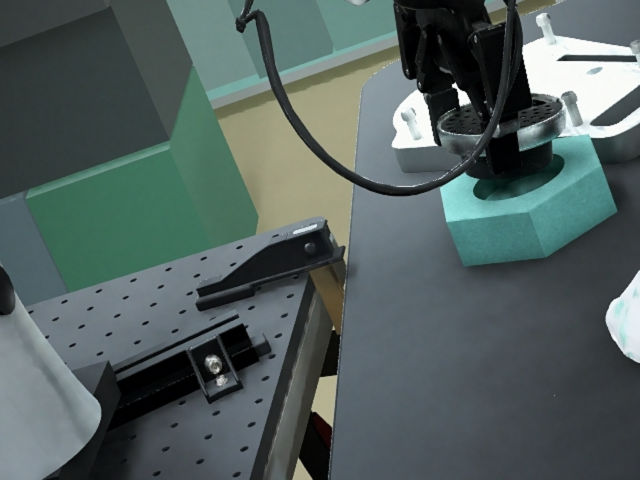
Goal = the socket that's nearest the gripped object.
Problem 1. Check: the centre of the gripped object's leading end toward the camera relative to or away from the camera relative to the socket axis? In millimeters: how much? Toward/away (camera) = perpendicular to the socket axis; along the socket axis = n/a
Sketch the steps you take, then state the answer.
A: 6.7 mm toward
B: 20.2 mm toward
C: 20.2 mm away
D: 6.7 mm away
Bottom at (508, 164), socket at (518, 176)
Gap along the axis ≈ 8.4 mm
Pushed straight in, it lands at (512, 174)
Its miss has a component of 3.6 px away from the camera
Scale that way ≈ 0.54 px/mm
Offset = 3.6 / 0.54 = 6.7 mm
=> D
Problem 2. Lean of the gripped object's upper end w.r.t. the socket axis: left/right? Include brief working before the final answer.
Bottom at (508, 164)
10 mm back along its center line: (506, 150)
If it were straight, that would be at (503, 151)
The difference has a component of 2.7 px right
At about 1.46 px/mm, that's 2.7 / 1.46 = 1.8 mm
Its upper end leans asin(1.8 / 10) = 10° that way, so its bottom points left
=> right
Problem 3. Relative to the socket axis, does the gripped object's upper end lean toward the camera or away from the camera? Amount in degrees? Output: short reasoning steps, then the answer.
If it were straight, the gripped object would be seen about 69° from end-on
It's seen about 73° from end-on
Its upper end leans 73 - 69 = 4° away from the camera, so its bottom points toward the camera
=> away, 4 deg
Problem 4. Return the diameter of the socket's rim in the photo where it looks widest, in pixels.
96 px
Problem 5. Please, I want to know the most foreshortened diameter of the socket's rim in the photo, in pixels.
36 px
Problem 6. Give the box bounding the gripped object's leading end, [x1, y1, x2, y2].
[464, 149, 553, 179]
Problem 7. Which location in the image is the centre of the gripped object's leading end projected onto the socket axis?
(514, 166)
